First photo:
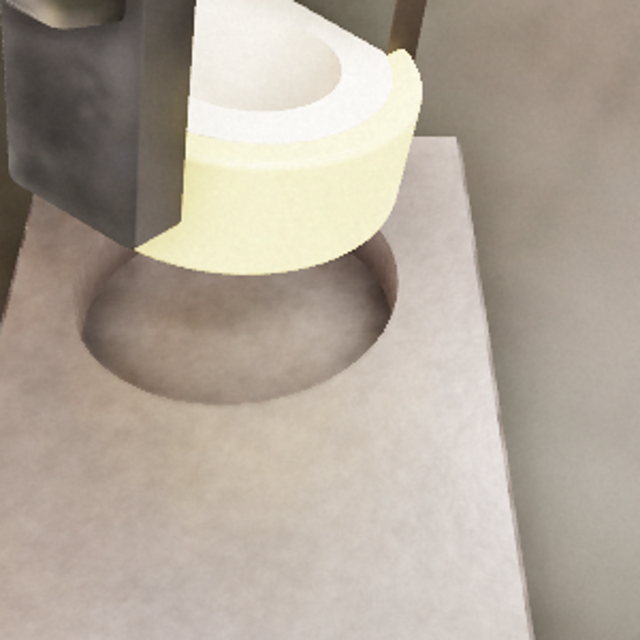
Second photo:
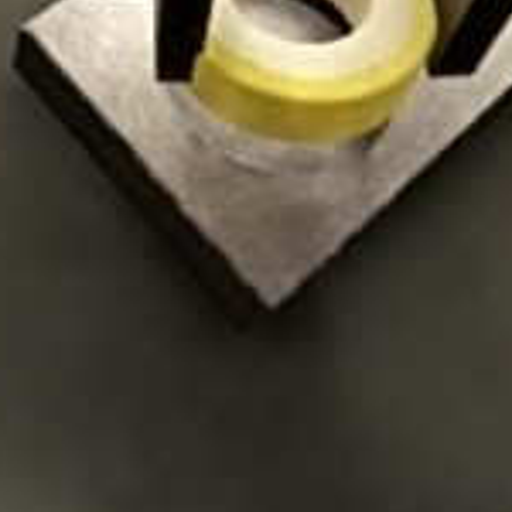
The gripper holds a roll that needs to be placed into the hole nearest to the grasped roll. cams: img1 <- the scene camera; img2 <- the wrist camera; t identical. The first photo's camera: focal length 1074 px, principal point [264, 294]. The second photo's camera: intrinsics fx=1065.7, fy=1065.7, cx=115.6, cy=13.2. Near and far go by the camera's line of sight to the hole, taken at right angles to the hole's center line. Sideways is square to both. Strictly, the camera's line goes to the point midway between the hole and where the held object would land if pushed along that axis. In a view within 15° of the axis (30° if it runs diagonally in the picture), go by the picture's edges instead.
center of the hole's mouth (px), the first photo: [236, 280]
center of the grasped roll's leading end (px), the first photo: [233, 171]
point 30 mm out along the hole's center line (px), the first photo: [230, 104]
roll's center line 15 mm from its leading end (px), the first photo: [248, 72]
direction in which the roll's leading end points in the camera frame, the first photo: [-0.13, 0.71, 0.69]
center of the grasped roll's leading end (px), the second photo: [287, 35]
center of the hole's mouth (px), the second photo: [276, 63]
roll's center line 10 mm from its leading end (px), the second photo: [297, 3]
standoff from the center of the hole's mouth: 16.0 mm
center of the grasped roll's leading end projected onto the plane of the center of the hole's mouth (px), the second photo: [260, 76]
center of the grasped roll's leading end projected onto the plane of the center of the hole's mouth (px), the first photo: [236, 258]
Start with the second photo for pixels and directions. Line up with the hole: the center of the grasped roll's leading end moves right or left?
right
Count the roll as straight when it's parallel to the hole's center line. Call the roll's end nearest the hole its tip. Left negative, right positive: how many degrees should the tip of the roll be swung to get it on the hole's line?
-8°
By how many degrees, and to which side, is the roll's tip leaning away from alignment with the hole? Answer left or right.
8 degrees, right
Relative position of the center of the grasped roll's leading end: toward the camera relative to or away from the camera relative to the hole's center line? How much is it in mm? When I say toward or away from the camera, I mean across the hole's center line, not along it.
toward, 4.1 mm
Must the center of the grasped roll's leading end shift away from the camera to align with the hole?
yes
